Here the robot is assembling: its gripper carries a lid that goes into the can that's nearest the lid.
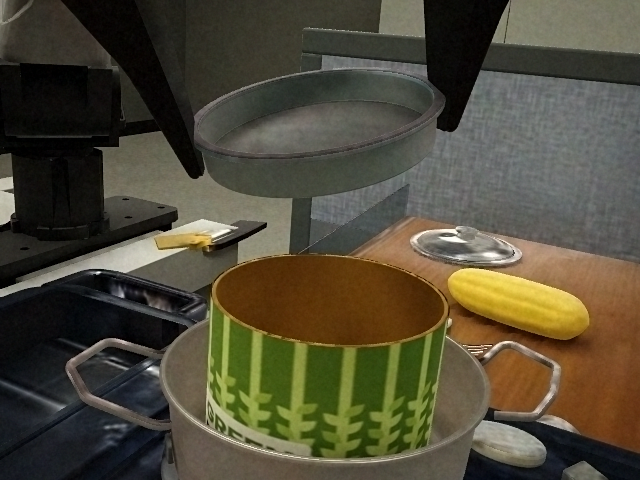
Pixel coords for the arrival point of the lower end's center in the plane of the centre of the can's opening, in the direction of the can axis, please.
x=310, y=284
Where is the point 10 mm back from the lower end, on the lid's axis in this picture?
x=314, y=109
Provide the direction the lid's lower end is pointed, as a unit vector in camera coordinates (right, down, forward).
[0.13, 0.86, 0.50]
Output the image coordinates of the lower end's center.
x=320, y=146
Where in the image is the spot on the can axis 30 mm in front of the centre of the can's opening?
x=339, y=183
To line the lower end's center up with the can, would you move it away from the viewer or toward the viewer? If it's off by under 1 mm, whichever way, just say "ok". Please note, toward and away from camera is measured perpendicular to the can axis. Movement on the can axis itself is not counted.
toward
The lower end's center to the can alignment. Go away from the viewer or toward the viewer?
toward
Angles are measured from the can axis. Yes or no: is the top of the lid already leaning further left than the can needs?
yes
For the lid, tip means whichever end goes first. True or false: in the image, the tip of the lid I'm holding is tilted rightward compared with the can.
True
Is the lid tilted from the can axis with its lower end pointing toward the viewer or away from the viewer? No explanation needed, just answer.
away
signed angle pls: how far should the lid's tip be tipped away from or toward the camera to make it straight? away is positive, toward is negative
-13°
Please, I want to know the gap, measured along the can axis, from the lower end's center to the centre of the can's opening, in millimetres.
38
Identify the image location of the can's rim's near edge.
x=328, y=344
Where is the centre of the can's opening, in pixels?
x=330, y=292
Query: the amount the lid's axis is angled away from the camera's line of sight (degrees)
68
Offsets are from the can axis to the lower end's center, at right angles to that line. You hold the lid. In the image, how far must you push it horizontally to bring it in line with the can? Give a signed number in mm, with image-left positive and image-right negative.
-6 mm
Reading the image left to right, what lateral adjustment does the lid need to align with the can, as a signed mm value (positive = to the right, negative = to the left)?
+6 mm
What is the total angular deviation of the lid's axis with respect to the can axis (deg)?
17
